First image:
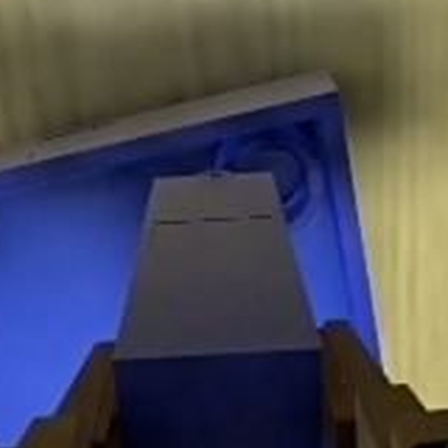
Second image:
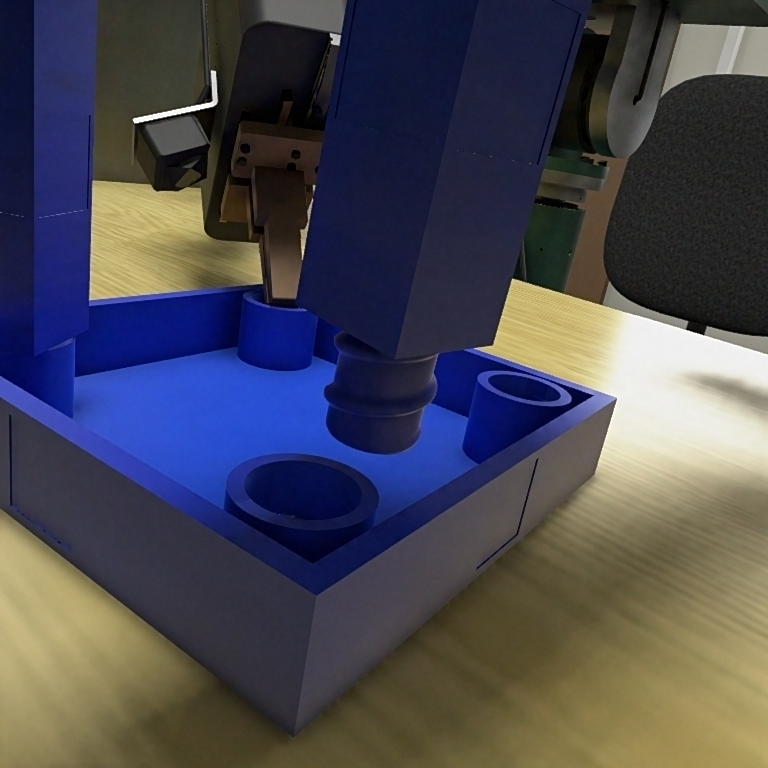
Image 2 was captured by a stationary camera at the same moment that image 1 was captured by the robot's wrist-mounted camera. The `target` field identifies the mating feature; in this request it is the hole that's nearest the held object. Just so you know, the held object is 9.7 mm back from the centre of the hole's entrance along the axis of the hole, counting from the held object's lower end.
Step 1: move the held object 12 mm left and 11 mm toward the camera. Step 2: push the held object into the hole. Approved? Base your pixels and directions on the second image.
Not yet. Tilt the held object's rear end 2° left and 2° away from the camera, pivoting on its leading end. Then make that move, and guide it straight in.
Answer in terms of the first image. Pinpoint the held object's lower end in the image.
(215, 203)
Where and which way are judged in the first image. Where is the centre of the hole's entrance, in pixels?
(270, 190)
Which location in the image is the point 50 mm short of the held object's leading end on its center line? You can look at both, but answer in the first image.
(216, 265)
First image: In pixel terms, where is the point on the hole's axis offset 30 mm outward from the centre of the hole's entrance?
(278, 227)
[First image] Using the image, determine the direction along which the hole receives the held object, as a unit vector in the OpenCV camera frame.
[-0.03, -0.47, 0.88]
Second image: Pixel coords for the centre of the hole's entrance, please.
(304, 488)
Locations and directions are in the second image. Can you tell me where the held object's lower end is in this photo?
(371, 432)
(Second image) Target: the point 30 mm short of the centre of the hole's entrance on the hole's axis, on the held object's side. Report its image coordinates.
(324, 350)
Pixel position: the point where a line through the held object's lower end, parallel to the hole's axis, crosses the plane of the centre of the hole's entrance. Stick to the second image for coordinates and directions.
(364, 472)
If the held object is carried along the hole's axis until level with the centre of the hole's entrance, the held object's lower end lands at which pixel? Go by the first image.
(214, 192)
